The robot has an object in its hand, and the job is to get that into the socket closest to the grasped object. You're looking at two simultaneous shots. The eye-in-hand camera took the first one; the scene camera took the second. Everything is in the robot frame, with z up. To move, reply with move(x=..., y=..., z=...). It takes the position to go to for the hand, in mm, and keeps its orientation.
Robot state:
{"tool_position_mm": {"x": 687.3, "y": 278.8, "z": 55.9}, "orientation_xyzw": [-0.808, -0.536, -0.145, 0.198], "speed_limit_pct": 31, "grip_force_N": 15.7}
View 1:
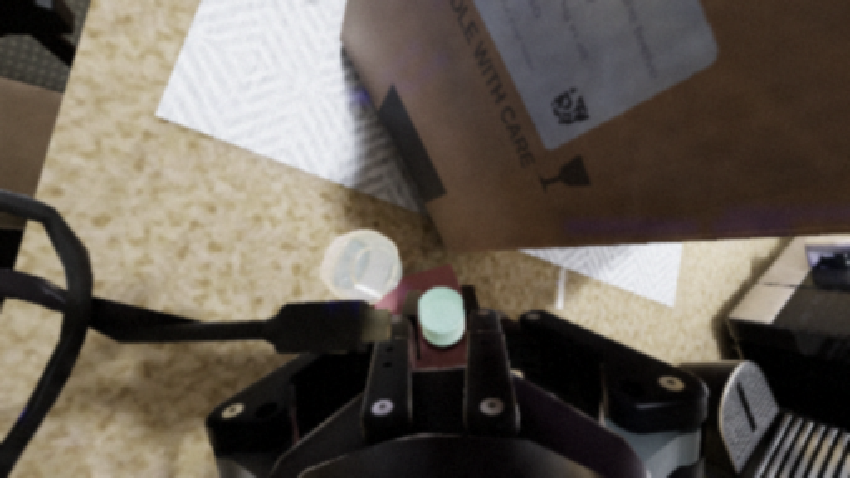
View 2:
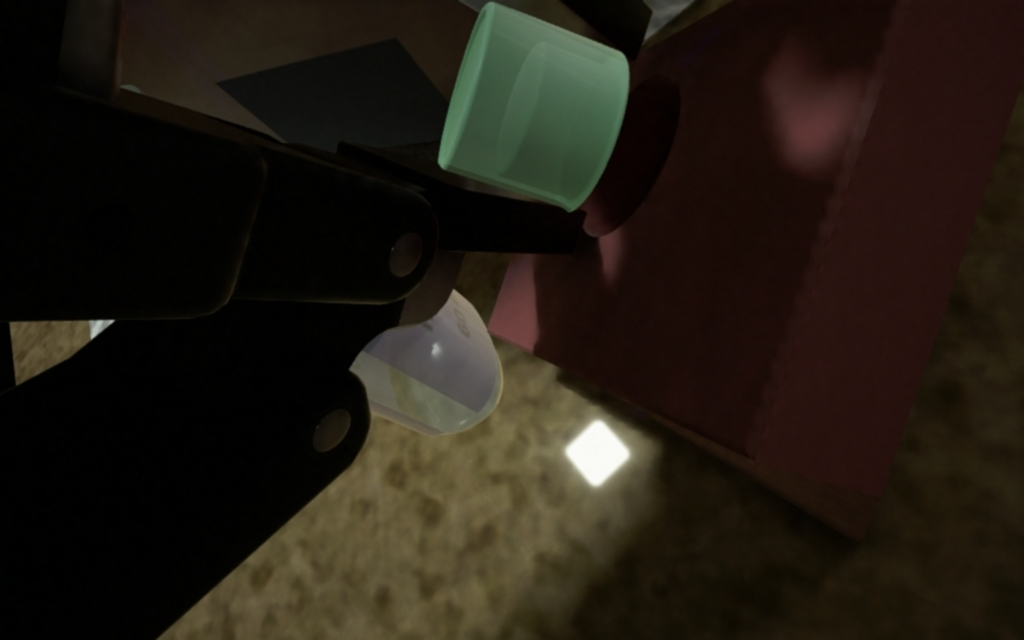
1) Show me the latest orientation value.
[-0.808, -0.536, -0.145, 0.198]
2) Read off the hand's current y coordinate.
278.8 mm
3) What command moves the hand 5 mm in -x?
move(x=682.3, y=278.8, z=55.9)
